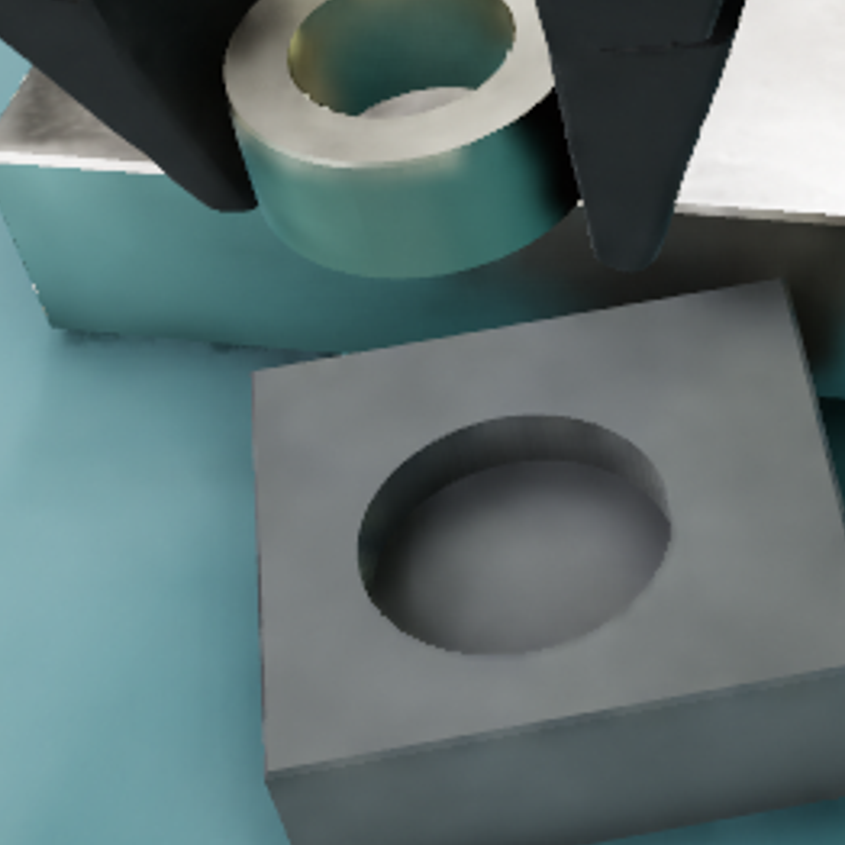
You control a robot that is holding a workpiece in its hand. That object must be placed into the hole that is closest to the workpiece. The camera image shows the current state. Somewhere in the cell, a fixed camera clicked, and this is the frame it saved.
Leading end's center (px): (430, 159)
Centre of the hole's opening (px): (514, 530)
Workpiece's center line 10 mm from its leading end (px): (402, 47)
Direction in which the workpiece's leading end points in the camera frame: [0.08, 0.64, 0.76]
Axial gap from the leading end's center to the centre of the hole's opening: 48.0 mm
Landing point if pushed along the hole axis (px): (534, 584)
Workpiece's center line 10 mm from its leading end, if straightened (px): (402, 46)
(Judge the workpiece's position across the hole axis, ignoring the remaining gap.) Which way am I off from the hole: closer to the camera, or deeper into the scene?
Closer to the camera.
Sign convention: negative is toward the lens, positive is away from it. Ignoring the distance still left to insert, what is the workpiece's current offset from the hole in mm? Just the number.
-6.7
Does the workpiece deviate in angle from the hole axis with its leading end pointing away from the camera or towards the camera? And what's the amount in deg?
0.6 deg away
